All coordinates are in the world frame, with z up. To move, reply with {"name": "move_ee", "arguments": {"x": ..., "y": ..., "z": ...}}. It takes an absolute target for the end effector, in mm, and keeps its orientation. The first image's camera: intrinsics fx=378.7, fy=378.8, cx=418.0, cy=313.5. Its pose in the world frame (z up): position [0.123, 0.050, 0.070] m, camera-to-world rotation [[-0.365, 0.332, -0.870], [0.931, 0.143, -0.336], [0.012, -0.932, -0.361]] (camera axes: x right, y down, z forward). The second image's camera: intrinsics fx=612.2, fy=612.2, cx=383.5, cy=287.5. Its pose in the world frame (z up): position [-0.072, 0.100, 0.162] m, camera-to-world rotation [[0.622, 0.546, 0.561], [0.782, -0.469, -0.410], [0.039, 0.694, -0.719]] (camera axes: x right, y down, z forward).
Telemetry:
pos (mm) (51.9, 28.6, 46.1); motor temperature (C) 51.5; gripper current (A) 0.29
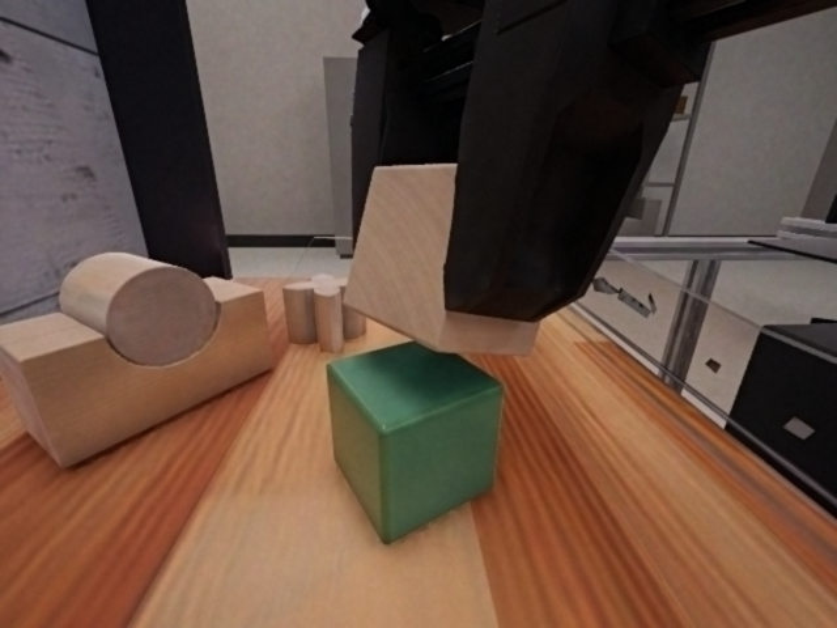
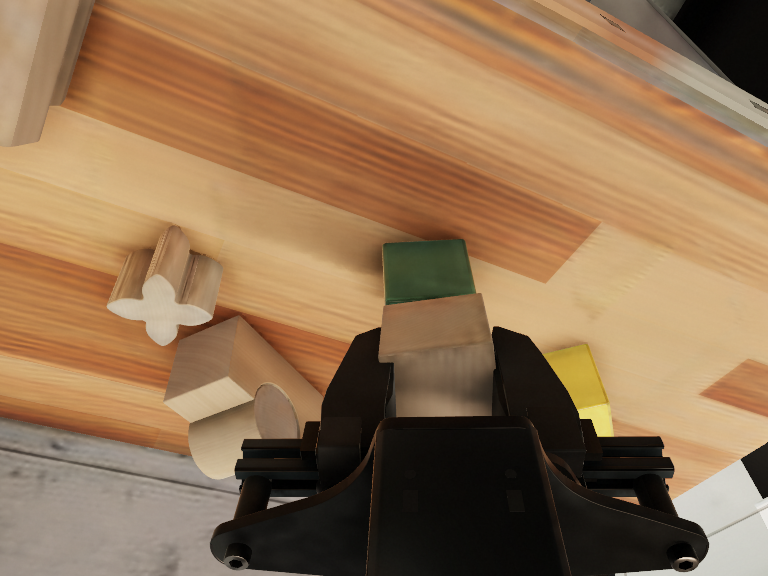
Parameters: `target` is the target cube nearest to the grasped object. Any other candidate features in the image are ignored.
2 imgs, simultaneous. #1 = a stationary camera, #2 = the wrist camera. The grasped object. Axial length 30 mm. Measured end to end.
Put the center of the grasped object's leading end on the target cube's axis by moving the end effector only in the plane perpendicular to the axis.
{"name": "move_ee", "arguments": {"x": 55.0, "y": 24.5, "z": 46.1}}

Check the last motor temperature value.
51.5 C
